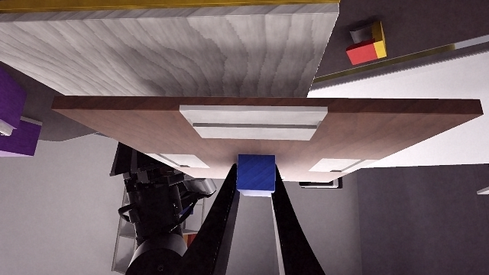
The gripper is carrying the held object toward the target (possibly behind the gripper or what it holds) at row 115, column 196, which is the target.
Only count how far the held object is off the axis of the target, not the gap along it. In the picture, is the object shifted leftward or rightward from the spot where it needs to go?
It's shifted rightward.
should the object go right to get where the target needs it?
no
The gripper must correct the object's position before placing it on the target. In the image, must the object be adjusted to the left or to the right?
To the left
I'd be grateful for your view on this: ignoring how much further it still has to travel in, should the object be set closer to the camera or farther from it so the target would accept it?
closer
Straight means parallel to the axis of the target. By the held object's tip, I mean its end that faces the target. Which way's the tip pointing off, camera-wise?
Away from the camera.
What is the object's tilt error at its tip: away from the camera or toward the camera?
The tip is off by 2° away from the camera.
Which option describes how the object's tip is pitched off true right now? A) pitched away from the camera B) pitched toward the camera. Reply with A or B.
A
